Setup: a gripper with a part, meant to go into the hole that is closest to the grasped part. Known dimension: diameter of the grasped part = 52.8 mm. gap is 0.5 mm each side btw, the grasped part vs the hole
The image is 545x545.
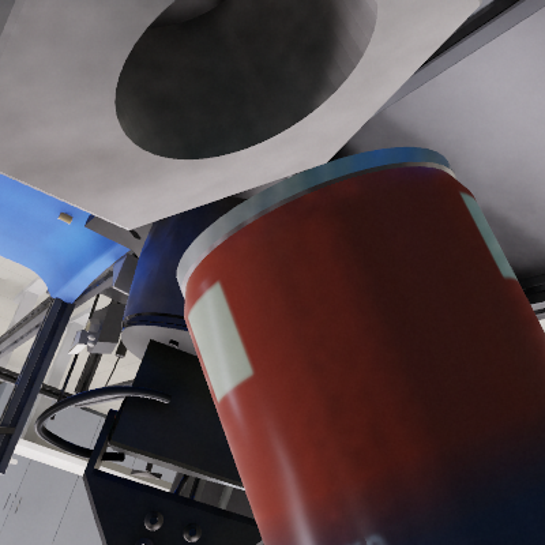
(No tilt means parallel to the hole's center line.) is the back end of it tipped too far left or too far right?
left

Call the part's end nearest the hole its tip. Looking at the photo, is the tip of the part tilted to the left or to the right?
To the right.

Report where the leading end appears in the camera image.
(315, 232)

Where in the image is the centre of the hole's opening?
(251, 70)

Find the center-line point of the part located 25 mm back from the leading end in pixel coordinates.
(372, 364)

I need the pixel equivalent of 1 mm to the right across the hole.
5.3

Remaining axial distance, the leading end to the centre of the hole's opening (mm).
34.6 mm

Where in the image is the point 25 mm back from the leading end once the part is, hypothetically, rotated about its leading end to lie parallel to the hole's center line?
(383, 359)

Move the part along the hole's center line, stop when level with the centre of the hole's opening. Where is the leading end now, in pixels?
(234, 81)

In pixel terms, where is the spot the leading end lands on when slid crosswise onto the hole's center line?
(334, 221)
